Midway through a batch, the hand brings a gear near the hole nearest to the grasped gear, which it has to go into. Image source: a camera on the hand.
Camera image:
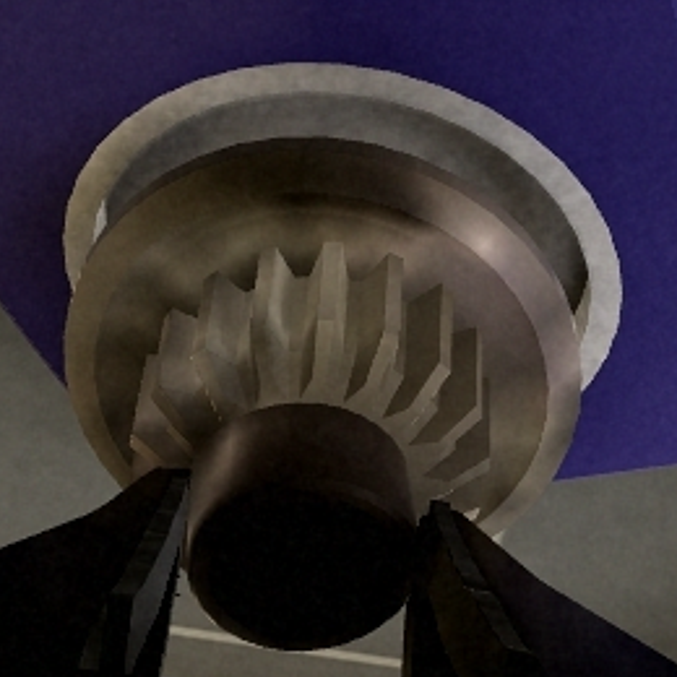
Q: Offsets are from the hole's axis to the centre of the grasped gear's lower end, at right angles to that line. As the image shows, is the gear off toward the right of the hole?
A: No

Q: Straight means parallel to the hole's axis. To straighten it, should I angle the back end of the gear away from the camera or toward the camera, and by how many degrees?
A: Away from the camera, 13 degrees

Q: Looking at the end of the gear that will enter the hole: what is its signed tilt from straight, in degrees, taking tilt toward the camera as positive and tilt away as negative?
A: -13°

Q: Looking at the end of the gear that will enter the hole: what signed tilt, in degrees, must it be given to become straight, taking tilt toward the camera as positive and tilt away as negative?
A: 13°
